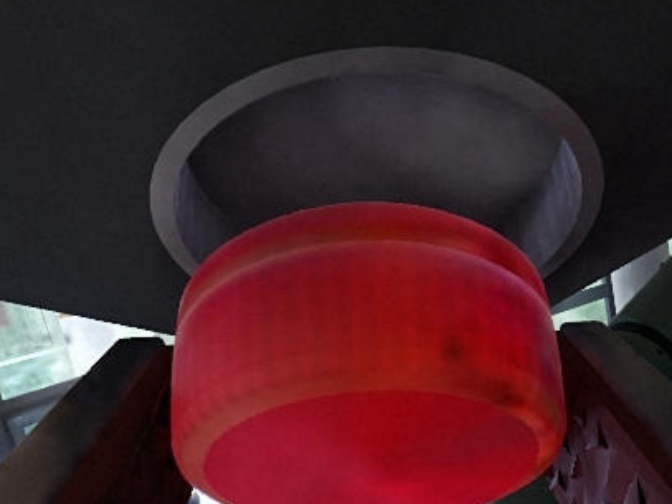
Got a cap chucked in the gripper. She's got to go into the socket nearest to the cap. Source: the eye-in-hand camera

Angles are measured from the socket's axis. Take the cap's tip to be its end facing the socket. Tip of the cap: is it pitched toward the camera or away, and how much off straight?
Away, 8°
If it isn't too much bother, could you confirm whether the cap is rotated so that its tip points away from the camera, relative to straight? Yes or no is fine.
Yes
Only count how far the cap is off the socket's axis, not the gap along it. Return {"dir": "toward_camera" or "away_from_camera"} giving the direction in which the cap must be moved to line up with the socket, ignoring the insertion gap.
{"dir": "toward_camera"}
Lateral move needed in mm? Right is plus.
2.2 mm
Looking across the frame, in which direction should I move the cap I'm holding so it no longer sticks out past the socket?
To the right.
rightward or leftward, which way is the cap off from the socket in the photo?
leftward
